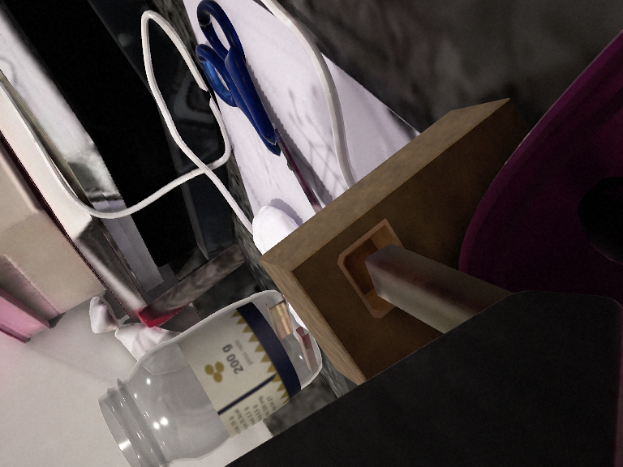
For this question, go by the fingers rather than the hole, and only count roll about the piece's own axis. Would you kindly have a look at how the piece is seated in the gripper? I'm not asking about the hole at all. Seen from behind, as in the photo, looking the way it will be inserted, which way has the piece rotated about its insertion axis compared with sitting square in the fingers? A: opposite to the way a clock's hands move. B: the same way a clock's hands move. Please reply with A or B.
B
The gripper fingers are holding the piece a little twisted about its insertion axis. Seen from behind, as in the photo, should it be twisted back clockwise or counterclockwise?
Counterclockwise
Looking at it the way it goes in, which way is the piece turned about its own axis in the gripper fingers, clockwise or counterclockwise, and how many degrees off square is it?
7.6° clockwise
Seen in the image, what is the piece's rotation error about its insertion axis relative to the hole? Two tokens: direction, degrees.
clockwise 9.0
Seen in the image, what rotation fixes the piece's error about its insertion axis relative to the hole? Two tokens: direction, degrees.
anticlockwise 9.0
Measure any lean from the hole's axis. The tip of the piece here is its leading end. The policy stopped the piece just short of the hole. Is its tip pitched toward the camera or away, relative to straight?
Its tip is pitched toward the camera.
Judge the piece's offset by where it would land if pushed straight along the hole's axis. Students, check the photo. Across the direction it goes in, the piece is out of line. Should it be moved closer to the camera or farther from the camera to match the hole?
Farther
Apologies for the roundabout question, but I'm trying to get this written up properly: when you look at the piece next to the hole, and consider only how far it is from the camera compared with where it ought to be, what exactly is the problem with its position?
It's too close to the camera
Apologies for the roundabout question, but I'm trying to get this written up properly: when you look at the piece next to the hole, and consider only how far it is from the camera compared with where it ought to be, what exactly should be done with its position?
Move it farther from the camera
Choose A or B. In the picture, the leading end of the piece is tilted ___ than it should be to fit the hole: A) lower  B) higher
B
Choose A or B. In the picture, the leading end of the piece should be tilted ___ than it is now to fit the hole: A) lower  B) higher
A
